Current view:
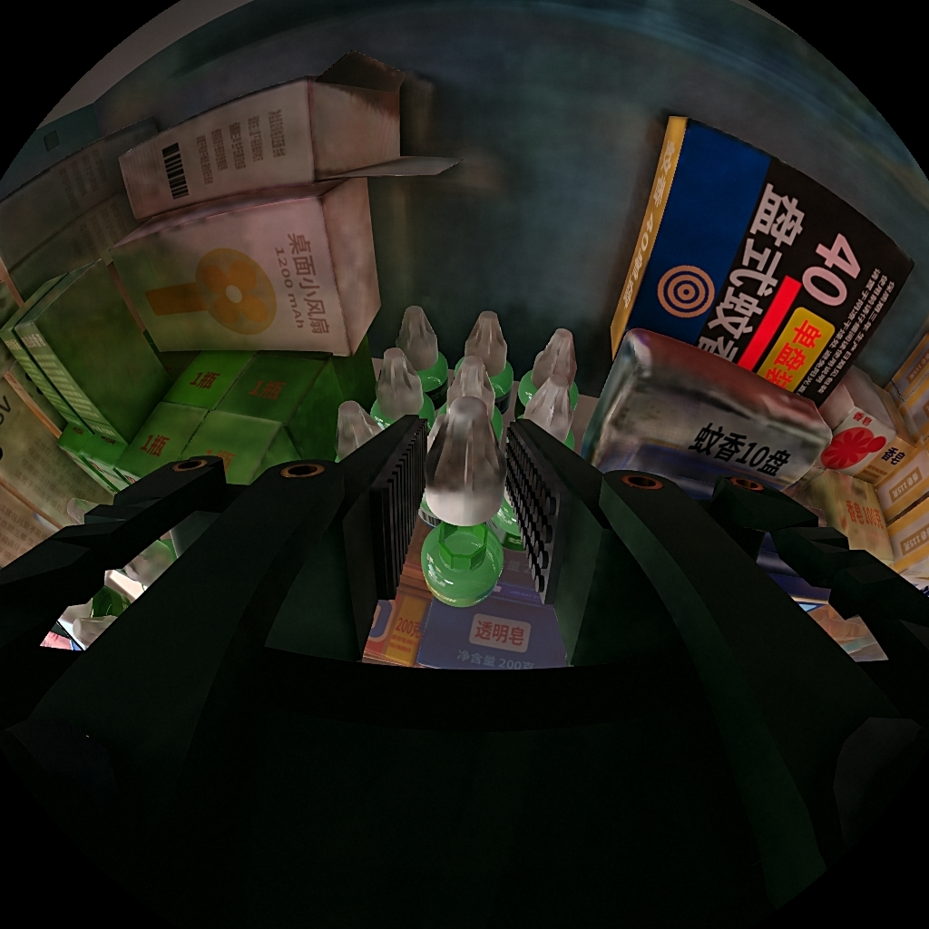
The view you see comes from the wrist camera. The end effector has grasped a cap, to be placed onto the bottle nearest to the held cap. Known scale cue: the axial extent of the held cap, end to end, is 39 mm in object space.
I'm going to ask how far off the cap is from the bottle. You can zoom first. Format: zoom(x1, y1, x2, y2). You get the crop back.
zoom(300, 380, 560, 640)
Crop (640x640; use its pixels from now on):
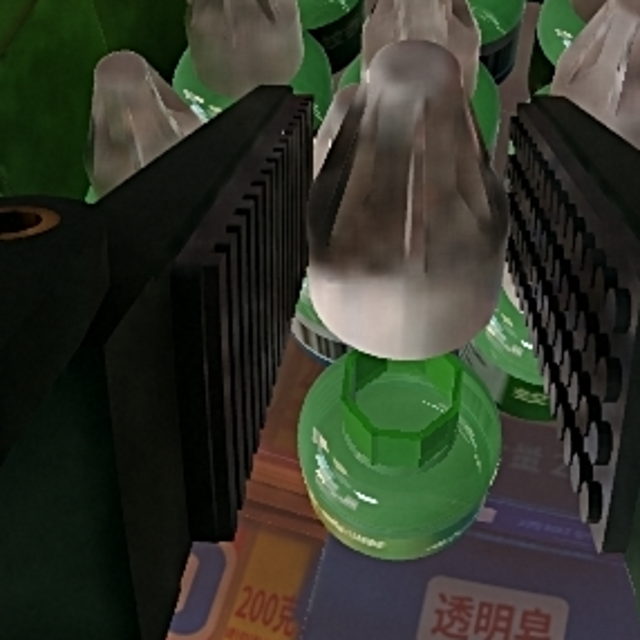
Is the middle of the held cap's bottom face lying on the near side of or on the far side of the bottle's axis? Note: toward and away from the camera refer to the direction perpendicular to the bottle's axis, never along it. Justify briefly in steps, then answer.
Lower end at [405, 279], bottle at [402, 383]
Gap along the axis ≈ 32.6 mm
Pushed straight on, it lands at [400, 371]
Its miss has a component of 11.6 px to the far side
Scale that way ≈ 5.38 px/mm
Offset = 11.6 / 5.38 = 2.2 mm
=> far side
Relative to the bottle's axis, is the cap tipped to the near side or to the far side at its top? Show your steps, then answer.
If it were straight, the cap would be seen about 29° from end-on
It's seen about 37° from end-on
Its top leans 37 - 29 = 8° to the far side, so its lower end points to the near side
=> far side
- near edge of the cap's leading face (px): [401, 361]
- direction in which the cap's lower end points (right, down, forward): [-0.03, 0.66, 0.75]
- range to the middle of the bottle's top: 15.8 cm
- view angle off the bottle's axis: 22°
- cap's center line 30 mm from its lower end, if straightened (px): [410, 150]
